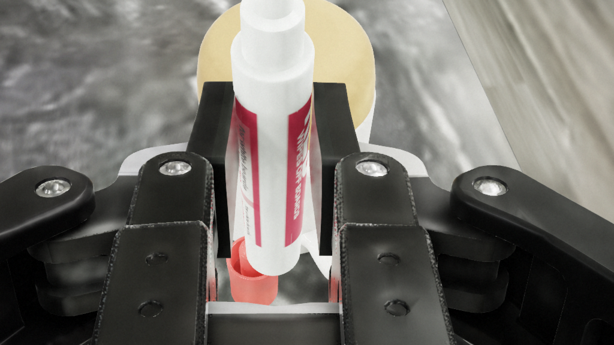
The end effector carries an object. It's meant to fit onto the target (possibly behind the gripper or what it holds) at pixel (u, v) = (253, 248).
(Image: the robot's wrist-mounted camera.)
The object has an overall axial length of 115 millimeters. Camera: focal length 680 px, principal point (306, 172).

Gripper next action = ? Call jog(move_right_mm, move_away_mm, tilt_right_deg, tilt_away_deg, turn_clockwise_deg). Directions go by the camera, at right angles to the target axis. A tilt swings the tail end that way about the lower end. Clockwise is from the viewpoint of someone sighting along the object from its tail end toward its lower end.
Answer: jog(-6.5, 9.4, 1, 7, 0)
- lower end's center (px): (273, 251)
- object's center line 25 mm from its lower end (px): (273, 213)
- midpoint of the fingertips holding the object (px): (273, 122)
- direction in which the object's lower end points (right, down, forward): [-0.04, 0.54, 0.84]
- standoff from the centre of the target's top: 12 mm
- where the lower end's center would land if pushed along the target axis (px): (273, 272)
